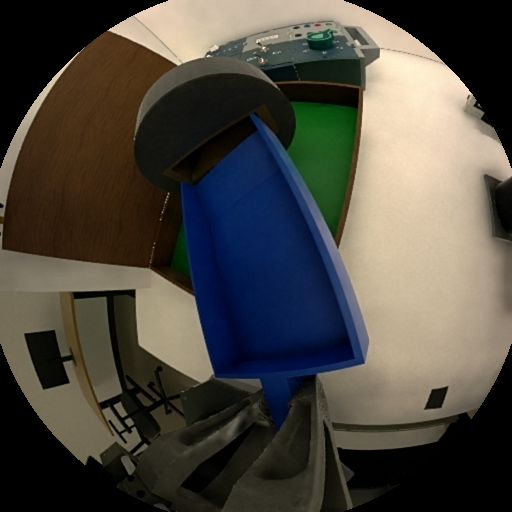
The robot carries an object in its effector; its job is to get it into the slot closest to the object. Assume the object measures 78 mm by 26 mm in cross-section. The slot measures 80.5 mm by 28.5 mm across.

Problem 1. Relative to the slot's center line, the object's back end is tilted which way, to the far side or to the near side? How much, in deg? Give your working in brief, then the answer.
If it were straight, the object would be seen about 48° from end-on
It's seen about 39° from end-on
Its back end leans 48 - 39 = 9° to the near side, so its leading end points to the far side
So: 9 degrees to the near side
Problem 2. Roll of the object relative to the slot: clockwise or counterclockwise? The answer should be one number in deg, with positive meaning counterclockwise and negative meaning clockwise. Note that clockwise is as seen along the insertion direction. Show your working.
Across its leading end, its midline runs from (193, 188) to (264, 123)
Matched to the slot, that would run from (186, 184) to (270, 130)
So it's rolled about 11° counterclockwise
So: 11
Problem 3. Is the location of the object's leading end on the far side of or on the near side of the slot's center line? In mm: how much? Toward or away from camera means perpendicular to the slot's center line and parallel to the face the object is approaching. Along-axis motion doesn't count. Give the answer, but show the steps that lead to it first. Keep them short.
Leading end at (224, 157), slot at (218, 149)
Gap along the axis ≈ 13.8 mm
Pushed straight in, it lands at (220, 145)
Its miss has a component of 2.8 px to the near side
Scale that way ≈ 0.85 px/mm
Offset = 2.8 / 0.85 = 3.3 mm
So: 3.3 mm to the near side
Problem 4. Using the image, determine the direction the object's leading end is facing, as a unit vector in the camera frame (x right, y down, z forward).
[-0.27, -0.90, 0.33]
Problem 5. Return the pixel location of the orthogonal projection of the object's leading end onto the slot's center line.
(222, 160)
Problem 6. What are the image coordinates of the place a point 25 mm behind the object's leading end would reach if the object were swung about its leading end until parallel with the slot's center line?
(232, 182)
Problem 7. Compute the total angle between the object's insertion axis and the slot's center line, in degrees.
10
